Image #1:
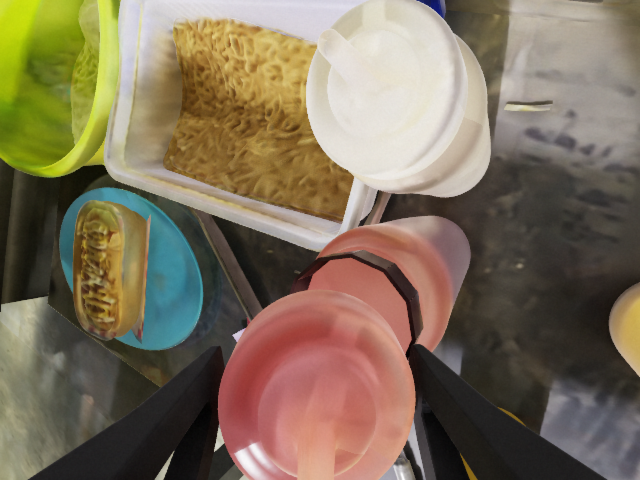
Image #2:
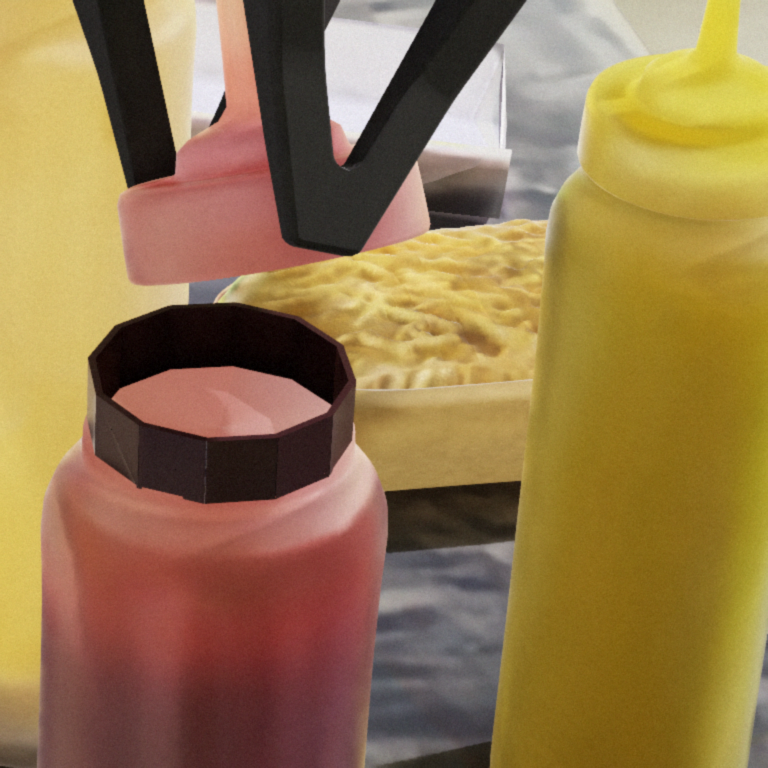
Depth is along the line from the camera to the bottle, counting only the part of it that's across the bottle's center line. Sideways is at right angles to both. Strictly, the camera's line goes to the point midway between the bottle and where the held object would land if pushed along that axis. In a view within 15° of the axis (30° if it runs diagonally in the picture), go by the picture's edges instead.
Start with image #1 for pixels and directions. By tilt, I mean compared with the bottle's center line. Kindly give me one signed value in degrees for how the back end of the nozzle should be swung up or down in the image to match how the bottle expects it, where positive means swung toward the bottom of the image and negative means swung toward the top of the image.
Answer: -18°

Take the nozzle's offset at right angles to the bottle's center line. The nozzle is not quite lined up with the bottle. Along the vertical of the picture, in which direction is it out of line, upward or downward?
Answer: Downward

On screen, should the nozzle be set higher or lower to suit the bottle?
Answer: higher

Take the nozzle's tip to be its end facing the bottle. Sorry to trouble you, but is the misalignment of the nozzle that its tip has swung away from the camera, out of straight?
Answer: Yes

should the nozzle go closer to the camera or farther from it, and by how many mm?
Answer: closer to the camera, 8 mm
